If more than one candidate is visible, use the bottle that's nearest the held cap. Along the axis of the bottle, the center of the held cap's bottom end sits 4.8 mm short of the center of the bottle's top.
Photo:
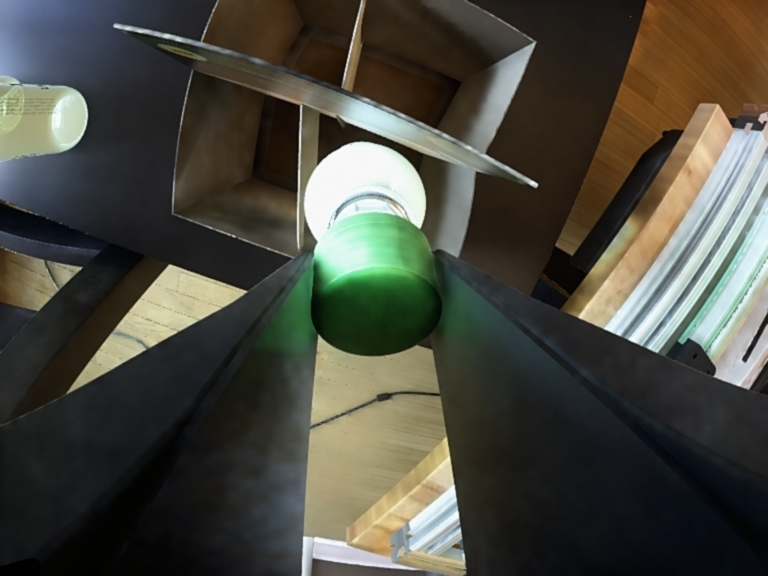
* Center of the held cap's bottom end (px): (372, 261)
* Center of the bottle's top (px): (372, 252)
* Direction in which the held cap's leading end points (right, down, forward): [-0.08, -0.68, 0.73]
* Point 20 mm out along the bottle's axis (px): (377, 283)
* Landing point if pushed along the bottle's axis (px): (371, 255)
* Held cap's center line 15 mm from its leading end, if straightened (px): (376, 287)
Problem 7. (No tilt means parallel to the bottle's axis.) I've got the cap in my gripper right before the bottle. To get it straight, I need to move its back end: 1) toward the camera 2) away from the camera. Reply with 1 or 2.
1
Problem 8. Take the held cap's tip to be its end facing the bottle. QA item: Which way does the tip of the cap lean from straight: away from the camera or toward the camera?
The tip leans 22° toward the camera.
